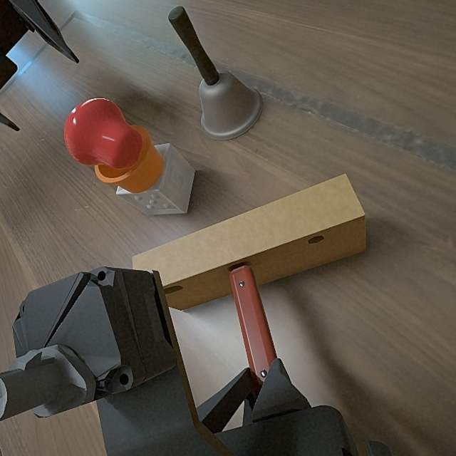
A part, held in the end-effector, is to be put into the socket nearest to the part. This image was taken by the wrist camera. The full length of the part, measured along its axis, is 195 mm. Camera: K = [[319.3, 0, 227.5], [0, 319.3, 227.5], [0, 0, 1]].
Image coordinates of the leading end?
[240, 268]
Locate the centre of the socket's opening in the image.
[239, 266]
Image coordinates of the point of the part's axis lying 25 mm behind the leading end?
[248, 301]
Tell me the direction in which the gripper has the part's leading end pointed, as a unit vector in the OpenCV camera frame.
[-0.20, -0.80, 0.57]
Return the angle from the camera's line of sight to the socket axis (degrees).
69
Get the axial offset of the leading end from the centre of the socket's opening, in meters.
0.0036
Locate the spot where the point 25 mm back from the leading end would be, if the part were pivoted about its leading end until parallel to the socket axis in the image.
[248, 303]
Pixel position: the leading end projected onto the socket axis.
[240, 270]
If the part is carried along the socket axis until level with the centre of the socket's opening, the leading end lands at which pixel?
[239, 264]
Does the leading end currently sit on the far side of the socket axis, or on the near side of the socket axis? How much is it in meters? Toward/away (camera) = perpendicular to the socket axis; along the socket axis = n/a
0.0040 m to the near side
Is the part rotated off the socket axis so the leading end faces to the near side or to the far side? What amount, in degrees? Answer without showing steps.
6° to the far side
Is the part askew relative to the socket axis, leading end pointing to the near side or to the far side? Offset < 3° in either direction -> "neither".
Far side
